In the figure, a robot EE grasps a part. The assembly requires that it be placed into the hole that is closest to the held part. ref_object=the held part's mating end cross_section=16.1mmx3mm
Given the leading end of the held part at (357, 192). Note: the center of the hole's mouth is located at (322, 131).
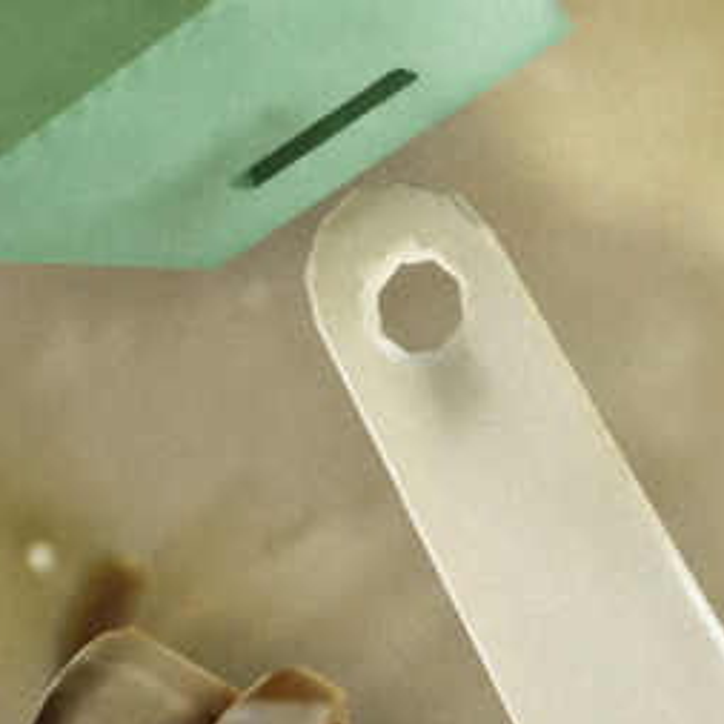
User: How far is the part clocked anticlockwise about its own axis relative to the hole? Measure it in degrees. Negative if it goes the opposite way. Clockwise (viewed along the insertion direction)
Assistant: -7

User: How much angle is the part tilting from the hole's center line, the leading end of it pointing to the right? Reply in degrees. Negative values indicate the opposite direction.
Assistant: +1

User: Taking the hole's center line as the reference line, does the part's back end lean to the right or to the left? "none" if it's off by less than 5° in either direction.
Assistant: none

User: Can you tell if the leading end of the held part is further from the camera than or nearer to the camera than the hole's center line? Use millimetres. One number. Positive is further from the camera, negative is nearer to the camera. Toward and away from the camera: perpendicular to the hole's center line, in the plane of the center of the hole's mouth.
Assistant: -12

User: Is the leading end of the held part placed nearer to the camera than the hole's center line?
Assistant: Yes
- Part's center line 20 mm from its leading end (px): (482, 425)
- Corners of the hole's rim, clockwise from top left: (222, 185), (398, 66), (421, 76), (252, 190)
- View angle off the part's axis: 75°
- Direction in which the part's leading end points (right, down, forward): [-0.47, -0.88, 0.07]
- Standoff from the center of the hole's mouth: 9 mm
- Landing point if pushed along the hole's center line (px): (299, 86)
